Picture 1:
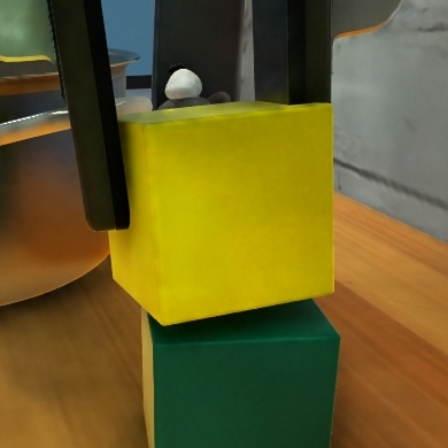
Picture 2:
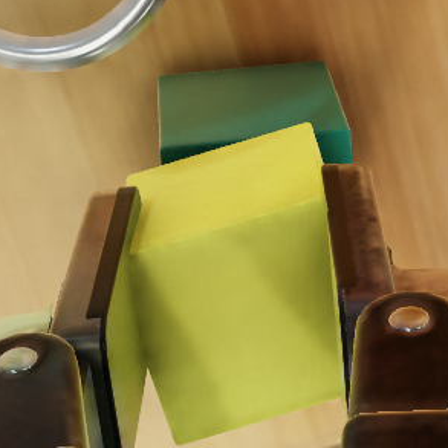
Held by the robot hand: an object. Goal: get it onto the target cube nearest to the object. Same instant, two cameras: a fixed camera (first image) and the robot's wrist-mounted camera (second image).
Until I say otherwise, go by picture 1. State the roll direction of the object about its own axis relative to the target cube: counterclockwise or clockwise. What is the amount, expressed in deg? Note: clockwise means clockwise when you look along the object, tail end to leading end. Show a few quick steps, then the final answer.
Across its leading end, its midline runs from (134, 301) to (291, 273)
Matched to the target cube, that would run from (130, 295) to (299, 278)
So it's rolled about 13° counterclockwise
So: 13° counterclockwise
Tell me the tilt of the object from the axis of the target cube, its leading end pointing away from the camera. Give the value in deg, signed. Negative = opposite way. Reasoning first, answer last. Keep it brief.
Leading end at (215, 287)
20 mm back along its center line: (208, 169)
If it were straight, that would be at (217, 170)
The difference has a component of 2.2 px farther from the camera
At about 1.4 px/mm, that's 2.2 / 1.4 = 1.6 mm
Its tail end leans asin(1.6 / 20) = 5° that way, so its leading end points closer to the camera
So: -5
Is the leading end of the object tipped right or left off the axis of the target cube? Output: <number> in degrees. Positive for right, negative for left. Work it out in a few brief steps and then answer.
Leading end at (215, 287)
20 mm back along its center line: (208, 169)
If it were straight, that would be at (217, 170)
The difference has a component of 9.6 px left
At about 6.25 px/mm, that's 9.6 / 6.25 = 1.5 mm
Its tail end leans asin(1.5 / 20) = 4° that way, so its leading end points right
So: +4
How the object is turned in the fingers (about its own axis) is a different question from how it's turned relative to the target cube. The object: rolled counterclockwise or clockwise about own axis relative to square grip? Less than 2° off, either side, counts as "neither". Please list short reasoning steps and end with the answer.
Across its leading end, its midline runs from (134, 301) to (291, 273)
Square in the fingers, that would run from (131, 296) to (298, 277)
So it's rolled about 11° counterclockwise
So: counterclockwise
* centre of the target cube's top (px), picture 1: (231, 302)
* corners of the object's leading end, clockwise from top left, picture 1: (112, 280), (256, 255), (335, 294), (161, 327)
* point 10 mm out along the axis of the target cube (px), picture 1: (232, 247)
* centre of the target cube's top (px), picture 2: (261, 224)
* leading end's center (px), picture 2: (245, 231)
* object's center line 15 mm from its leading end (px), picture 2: (246, 276)
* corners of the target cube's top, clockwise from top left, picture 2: (158, 148), (352, 129), (358, 296), (173, 316)
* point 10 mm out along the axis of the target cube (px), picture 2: (267, 257)
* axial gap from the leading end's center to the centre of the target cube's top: 2.8 mm
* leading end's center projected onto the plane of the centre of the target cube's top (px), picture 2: (244, 222)
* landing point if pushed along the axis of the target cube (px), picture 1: (215, 301)
